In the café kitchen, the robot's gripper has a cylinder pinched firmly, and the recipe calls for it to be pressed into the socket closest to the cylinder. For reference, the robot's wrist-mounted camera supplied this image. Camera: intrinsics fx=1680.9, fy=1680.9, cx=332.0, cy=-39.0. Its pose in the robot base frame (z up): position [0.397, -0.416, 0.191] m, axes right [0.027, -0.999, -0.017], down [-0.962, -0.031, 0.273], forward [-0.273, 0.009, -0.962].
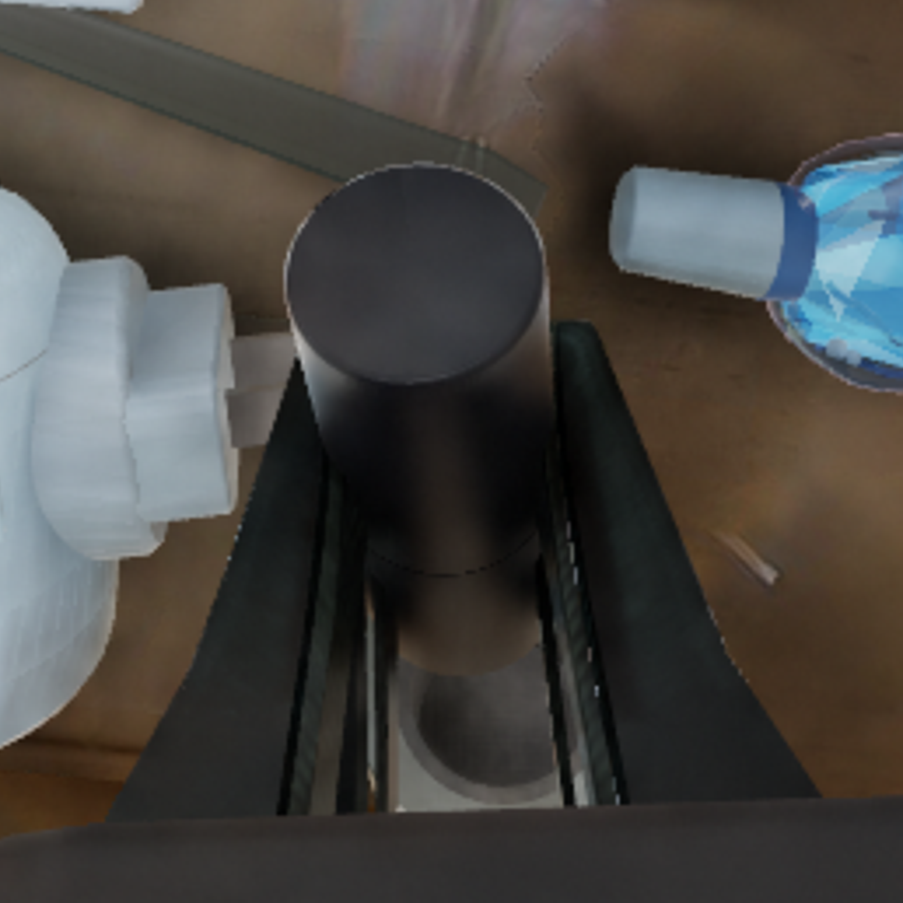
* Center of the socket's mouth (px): (500, 690)
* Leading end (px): (461, 578)
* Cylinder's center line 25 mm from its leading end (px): (441, 446)
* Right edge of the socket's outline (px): (590, 680)
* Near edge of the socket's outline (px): (513, 786)
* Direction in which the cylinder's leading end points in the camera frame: [0.12, 0.68, 0.73]
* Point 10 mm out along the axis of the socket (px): (495, 652)
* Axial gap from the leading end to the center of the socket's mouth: 30 mm
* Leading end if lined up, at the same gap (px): (485, 564)
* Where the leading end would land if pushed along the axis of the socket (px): (480, 703)
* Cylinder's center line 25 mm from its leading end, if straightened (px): (442, 443)

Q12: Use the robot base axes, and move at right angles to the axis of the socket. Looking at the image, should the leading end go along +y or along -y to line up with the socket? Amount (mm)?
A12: 2 mm -y

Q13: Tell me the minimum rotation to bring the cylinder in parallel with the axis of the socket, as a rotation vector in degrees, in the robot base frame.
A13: [0, 1, 0]

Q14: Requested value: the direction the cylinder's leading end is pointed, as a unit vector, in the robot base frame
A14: [-0.85, -0.13, -0.52]

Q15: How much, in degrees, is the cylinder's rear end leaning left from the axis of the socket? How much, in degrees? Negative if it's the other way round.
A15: 0

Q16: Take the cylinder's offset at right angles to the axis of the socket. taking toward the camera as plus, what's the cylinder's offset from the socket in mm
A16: +1 mm

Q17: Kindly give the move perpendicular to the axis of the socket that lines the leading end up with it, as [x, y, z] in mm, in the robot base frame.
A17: [0.9, -2.1, -0.9]
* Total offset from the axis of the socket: 2 mm
